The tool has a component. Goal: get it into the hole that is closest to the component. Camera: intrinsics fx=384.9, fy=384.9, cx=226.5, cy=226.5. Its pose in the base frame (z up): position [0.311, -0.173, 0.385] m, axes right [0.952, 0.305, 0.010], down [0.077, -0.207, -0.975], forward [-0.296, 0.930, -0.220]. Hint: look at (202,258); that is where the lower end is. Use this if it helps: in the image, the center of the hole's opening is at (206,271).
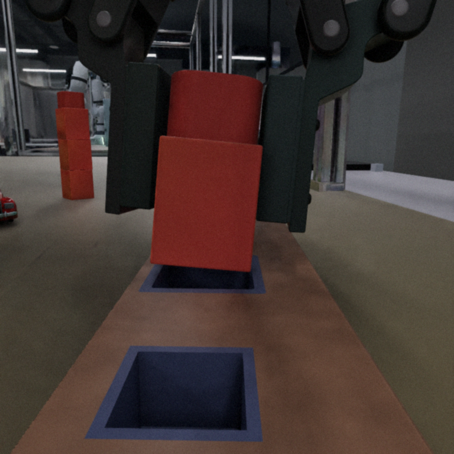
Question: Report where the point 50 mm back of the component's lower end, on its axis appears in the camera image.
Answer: (215,111)

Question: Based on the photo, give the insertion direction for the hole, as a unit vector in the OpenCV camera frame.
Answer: [-0.01, 0.98, 0.22]

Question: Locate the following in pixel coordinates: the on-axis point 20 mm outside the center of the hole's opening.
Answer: (206,215)

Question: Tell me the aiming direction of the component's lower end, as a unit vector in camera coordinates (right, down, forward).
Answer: [-0.09, 0.99, 0.10]

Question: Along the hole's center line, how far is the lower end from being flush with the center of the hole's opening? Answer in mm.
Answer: 5.0 mm

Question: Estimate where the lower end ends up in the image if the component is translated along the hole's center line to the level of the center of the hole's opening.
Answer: (202,271)

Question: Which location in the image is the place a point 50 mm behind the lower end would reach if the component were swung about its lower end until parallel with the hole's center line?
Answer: (201,108)

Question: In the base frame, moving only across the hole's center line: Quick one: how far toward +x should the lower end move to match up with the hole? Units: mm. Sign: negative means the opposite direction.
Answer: 0.9

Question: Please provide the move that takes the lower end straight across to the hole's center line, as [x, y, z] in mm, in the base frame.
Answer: [0.9, 1.3, 0.0]

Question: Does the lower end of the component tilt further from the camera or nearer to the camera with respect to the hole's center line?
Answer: nearer

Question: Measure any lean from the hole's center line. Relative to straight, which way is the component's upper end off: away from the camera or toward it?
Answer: Its upper end is off away from the camera.

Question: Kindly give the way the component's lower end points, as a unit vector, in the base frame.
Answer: [-0.04, -0.14, -0.99]

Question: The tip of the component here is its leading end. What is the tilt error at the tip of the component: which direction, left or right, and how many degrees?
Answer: Left, 5°

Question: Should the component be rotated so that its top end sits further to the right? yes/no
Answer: no

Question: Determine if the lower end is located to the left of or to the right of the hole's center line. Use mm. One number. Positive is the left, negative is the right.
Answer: 1.3

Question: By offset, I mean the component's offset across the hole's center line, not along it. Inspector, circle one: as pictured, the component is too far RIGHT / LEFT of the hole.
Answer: Left

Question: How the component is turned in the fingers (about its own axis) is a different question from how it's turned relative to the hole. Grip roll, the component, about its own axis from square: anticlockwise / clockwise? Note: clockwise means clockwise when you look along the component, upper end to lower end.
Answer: anticlockwise

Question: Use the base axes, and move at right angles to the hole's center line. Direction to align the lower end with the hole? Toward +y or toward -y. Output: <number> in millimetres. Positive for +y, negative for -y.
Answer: 1.3

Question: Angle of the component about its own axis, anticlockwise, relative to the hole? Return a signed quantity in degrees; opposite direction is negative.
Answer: 2

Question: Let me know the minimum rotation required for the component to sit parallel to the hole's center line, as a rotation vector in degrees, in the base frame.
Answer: [8, -2, 0]
